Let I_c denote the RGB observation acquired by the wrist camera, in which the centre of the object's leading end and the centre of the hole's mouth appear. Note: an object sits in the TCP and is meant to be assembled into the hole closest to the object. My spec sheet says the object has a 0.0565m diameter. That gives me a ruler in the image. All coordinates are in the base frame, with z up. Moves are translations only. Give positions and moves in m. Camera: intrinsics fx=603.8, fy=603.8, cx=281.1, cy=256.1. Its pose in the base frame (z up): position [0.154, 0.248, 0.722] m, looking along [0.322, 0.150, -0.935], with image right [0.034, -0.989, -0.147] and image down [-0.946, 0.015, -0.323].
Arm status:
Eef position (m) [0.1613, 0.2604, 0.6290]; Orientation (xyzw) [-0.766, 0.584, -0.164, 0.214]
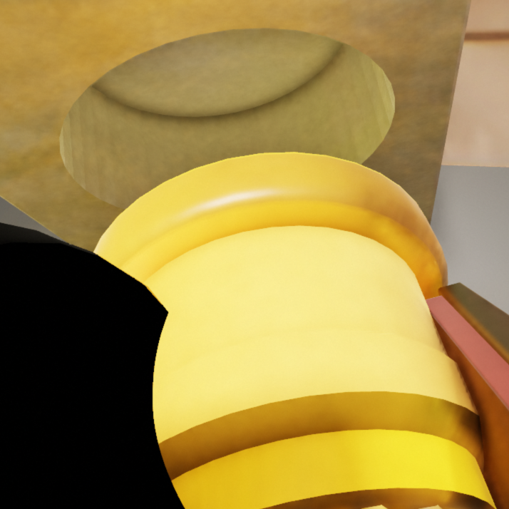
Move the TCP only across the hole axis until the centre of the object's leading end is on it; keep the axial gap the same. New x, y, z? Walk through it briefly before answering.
Now at [0.1613, 0.2604, 0.6290]
Move by [-0.0002, 0.0007, 0.0010]
x: 0.1613 - 0.0002 = 0.1611
y: 0.2604 + 0.0007 = 0.2611
z: 0.6290 + 0.0010 = 0.6300
So: [0.1611, 0.2611, 0.6300]
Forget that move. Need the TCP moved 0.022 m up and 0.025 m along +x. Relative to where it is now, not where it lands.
[0.0250, 0.0000, 0.0220]
